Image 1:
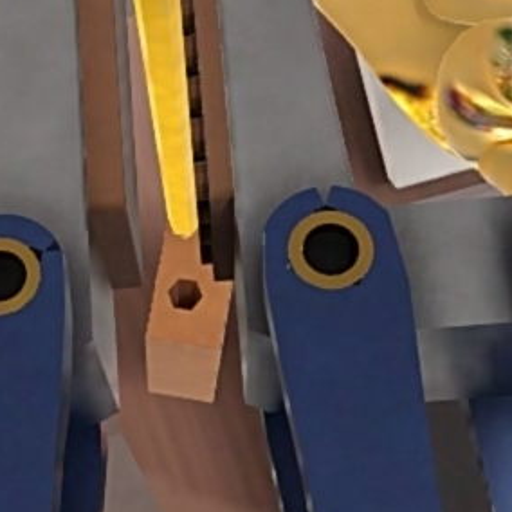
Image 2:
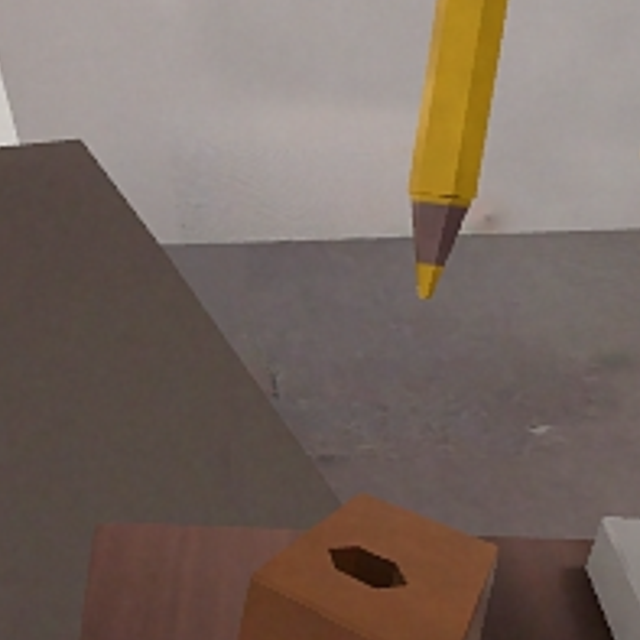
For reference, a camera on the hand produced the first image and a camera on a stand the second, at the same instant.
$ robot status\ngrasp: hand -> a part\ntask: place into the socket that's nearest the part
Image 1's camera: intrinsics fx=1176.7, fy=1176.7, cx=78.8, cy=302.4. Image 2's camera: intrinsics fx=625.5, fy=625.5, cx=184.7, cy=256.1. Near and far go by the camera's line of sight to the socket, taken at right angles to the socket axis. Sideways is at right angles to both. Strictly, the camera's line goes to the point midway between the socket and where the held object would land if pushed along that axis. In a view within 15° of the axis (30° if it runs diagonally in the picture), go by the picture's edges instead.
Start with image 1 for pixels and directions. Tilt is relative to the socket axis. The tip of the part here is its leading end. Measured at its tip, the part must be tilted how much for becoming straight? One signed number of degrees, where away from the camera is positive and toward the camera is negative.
-6°
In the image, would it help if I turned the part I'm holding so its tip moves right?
No
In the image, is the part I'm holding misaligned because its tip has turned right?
Yes
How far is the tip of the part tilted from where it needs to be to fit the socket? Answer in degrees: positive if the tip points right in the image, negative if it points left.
+3°
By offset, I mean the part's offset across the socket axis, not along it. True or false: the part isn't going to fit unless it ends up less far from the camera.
True
